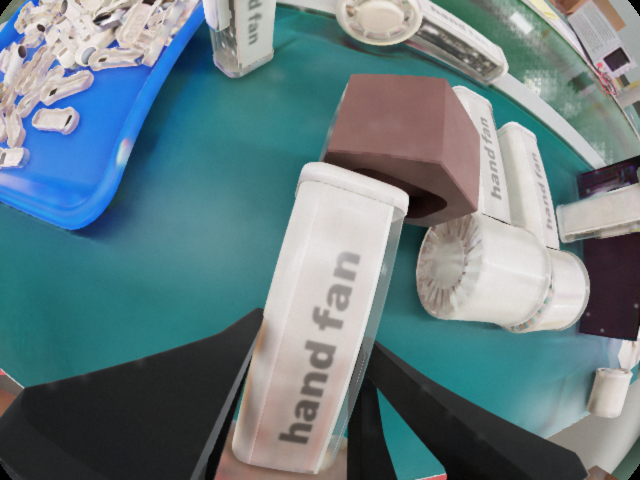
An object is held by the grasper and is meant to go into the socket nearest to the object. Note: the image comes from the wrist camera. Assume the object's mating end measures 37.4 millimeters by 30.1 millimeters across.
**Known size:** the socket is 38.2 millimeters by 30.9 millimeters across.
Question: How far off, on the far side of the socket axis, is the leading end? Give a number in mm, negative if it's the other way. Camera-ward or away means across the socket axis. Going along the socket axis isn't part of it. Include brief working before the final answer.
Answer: Leading end at (351, 188), socket at (390, 197)
Gap along the axis ≈ 2.3 mm
Pushed straight in, it lands at (353, 183)
Its miss has a component of 4.9 px toward the camera
Scale that way ≈ 1.08 px/mm
Offset = 4.9 / 1.08 = 4.5 mm
Answer: -4.5
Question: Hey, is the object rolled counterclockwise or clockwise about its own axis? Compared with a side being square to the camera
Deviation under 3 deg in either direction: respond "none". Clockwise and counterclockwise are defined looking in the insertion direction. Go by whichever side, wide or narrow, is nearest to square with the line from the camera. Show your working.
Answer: Across its leading end, its midline runs from (301, 172) to (398, 204)
Square to the camera, that would run from (301, 176) to (401, 202)
So it's rolled about 11° clockwise
Answer: Clockwise
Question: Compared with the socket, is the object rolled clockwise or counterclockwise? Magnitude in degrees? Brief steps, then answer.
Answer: Across its leading end, its midline runs from (301, 172) to (398, 204)
Matched to the socket, that would run from (301, 172) to (398, 205)
So it's rolled about 1° counterclockwise
Answer: Counterclockwise, 1 deg
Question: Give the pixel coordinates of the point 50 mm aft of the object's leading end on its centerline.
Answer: (315, 328)
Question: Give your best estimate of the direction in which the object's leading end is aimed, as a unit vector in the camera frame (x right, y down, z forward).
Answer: [0.26, -0.95, 0.16]
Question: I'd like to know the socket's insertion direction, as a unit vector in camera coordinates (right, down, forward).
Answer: [0.26, -0.95, 0.18]
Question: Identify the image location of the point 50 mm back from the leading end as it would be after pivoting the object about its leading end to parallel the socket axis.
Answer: (314, 328)
